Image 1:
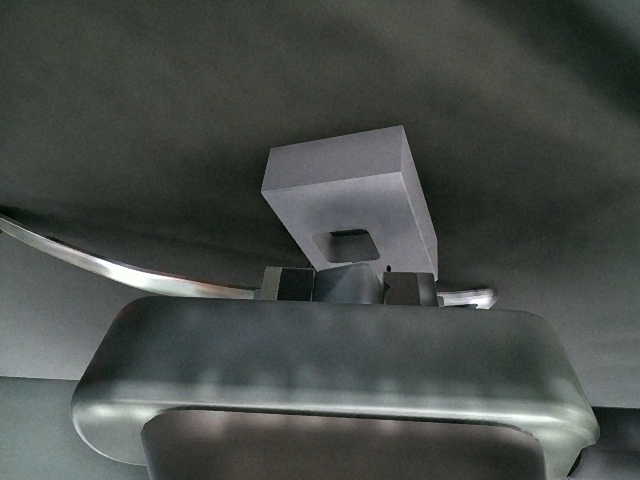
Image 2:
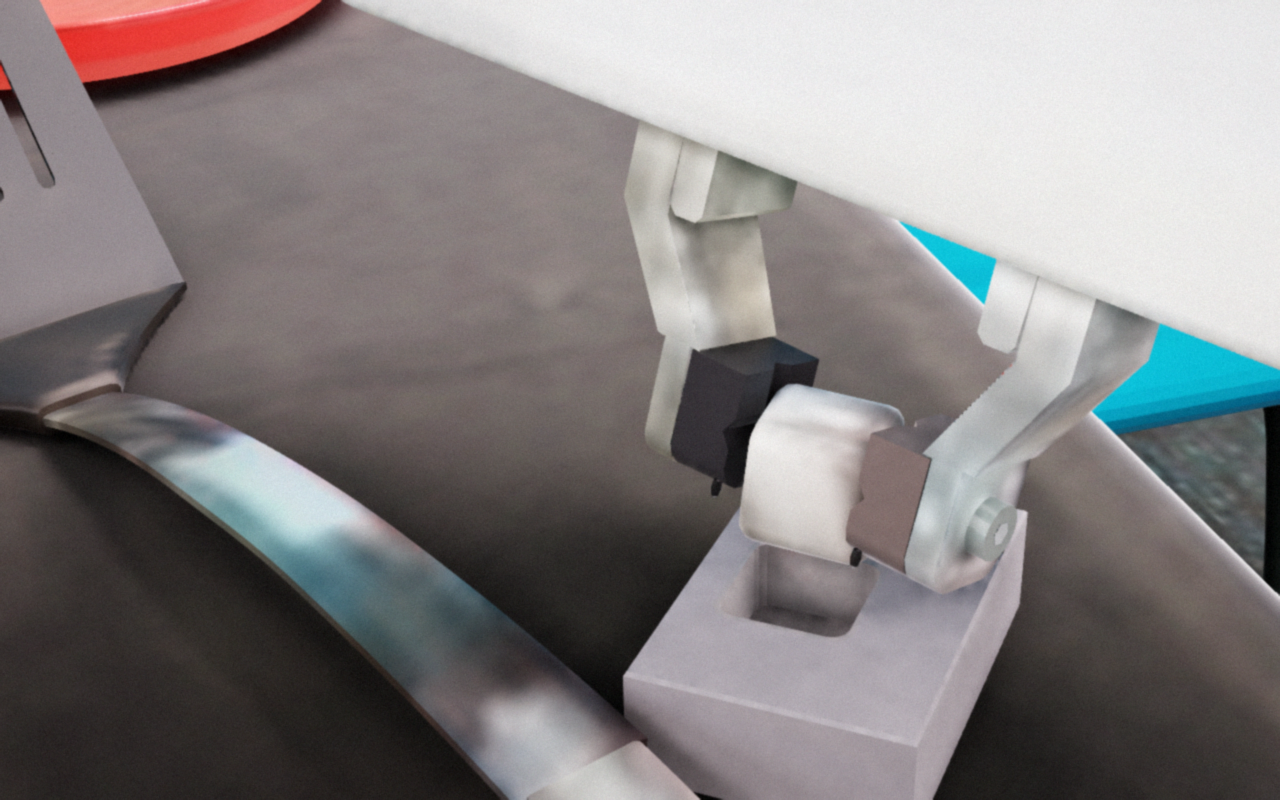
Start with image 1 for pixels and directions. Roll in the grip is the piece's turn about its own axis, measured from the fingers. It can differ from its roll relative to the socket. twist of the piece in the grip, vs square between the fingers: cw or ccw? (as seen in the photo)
ccw

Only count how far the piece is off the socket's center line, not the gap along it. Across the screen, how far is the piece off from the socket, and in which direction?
2.1 mm to the right

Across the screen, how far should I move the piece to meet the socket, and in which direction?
2.1 mm to the left

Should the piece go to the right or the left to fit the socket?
It should go to the left.

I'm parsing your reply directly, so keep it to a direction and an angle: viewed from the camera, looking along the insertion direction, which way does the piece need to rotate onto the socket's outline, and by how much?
clockwise 4°

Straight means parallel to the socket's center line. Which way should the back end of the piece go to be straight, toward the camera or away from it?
Away from the camera, by 6°.

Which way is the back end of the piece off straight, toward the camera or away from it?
Toward the camera, by 6°.

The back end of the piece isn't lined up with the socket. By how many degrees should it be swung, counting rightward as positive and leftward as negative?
-3°

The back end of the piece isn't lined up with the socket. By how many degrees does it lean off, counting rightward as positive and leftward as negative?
+3°
